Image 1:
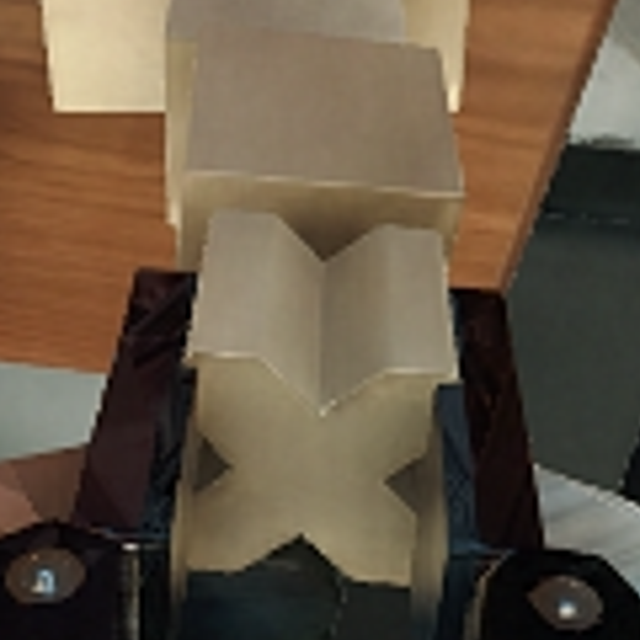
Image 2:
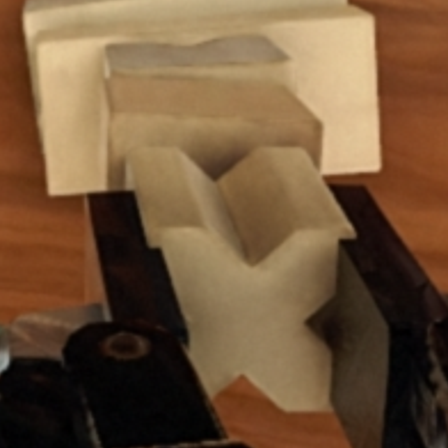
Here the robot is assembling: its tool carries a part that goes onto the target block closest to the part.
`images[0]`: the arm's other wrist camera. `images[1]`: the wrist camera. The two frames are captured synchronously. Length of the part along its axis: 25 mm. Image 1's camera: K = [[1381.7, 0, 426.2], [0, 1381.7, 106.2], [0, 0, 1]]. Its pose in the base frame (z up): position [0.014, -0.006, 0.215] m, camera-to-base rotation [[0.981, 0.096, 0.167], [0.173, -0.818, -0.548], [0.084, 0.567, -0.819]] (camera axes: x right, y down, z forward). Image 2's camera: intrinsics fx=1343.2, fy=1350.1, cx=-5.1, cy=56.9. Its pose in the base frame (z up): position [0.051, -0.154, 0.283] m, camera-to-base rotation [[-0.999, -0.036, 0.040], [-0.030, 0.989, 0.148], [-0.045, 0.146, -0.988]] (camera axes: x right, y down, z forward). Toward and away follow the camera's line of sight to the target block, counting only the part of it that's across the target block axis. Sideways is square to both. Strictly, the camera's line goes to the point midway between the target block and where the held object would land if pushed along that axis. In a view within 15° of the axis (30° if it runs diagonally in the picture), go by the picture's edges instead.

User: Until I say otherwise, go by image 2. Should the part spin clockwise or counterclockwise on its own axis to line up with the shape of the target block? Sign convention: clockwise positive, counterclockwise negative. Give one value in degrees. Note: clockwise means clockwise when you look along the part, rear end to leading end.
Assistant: 1

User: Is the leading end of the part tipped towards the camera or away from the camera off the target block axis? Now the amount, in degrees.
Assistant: 10° towards

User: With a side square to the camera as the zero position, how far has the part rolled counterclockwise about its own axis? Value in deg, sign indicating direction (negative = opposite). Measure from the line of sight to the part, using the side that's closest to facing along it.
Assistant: -23

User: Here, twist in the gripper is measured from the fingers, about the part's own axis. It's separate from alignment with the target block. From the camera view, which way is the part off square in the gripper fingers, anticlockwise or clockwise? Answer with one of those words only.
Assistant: clockwise

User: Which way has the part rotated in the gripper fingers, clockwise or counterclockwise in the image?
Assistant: Clockwise
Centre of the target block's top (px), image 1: (310, 290)
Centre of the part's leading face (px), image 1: (315, 316)
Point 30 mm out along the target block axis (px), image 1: (315, 517)
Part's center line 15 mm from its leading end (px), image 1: (311, 405)
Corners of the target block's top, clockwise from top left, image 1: (182, 171), (469, 196), (421, 393), (162, 377)
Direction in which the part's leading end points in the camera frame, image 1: [-0.05, -0.42, 0.91]
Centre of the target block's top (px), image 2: (211, 220)
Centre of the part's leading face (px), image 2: (211, 229)
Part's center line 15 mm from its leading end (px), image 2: (231, 281)
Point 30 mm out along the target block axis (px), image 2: (241, 290)
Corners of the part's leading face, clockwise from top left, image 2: (126, 145), (306, 145), (292, 310), (119, 309)
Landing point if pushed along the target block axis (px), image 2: (207, 221)
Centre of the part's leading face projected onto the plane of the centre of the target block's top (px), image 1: (314, 289)
